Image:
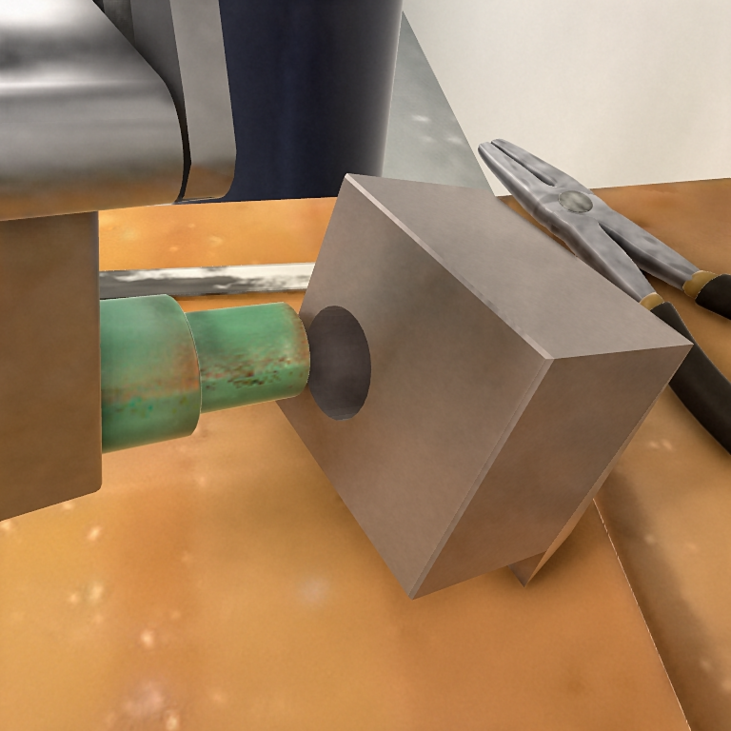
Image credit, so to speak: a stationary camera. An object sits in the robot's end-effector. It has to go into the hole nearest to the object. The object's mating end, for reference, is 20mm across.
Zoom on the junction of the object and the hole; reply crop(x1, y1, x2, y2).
crop(50, 140, 490, 580)
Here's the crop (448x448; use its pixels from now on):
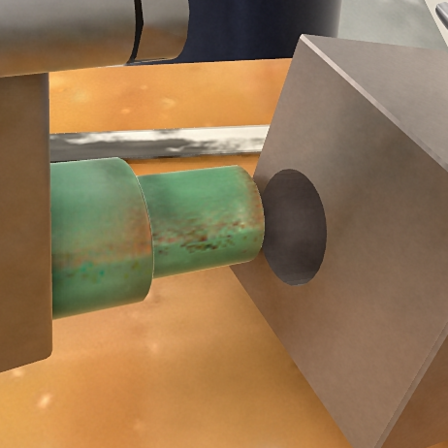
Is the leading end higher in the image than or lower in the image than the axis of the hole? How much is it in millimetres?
Higher, 3.6 mm
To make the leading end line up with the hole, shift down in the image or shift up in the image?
Down
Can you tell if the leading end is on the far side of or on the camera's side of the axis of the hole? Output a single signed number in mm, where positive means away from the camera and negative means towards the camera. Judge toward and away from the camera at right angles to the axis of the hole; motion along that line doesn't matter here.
9.0
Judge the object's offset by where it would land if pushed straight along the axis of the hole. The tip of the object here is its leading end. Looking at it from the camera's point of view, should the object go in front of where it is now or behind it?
front
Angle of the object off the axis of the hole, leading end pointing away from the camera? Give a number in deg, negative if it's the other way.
-5
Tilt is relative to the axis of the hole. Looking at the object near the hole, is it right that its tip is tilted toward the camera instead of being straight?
Yes
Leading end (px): (242, 213)
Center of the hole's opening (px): (290, 227)
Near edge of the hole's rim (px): (326, 225)
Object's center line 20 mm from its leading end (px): (149, 227)
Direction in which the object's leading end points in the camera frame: [0.83, -0.15, 0.54]
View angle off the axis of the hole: 55°
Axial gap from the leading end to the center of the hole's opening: 5.4 mm
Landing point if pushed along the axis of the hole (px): (264, 211)
